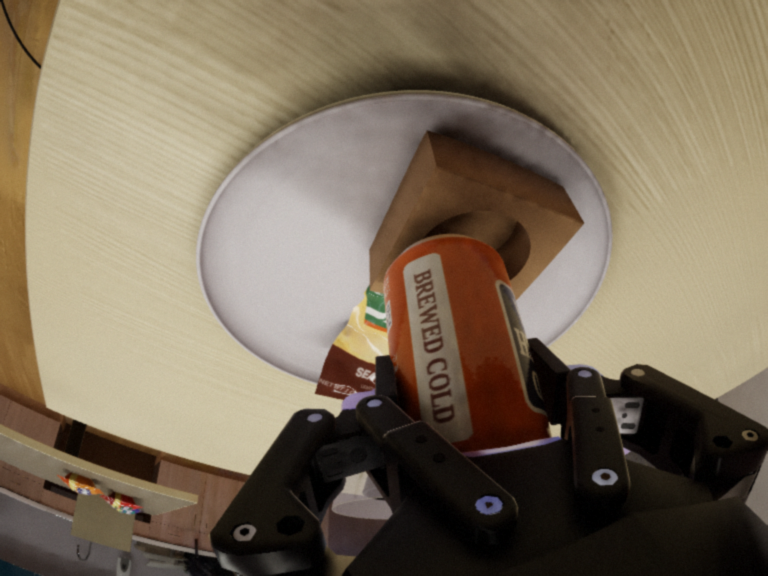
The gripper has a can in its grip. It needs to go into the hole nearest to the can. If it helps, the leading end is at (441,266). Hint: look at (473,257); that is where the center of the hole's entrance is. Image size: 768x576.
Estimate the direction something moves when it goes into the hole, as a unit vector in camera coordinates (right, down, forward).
[-0.03, -0.76, 0.65]
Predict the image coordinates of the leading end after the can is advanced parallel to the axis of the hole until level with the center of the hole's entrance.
(440,259)
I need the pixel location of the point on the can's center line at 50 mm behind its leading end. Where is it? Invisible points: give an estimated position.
(460,360)
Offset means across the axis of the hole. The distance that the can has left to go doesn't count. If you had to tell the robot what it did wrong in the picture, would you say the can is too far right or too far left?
I'd say it's too far left.
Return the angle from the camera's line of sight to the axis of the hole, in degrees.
47°
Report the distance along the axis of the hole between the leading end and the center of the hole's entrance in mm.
4.8 mm
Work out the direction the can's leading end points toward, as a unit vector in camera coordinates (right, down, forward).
[-0.07, -0.80, 0.60]
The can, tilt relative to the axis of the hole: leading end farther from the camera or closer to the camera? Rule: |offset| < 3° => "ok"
Closer
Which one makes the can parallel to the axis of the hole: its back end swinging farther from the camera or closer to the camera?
Closer
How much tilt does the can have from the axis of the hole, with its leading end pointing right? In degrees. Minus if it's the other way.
-1
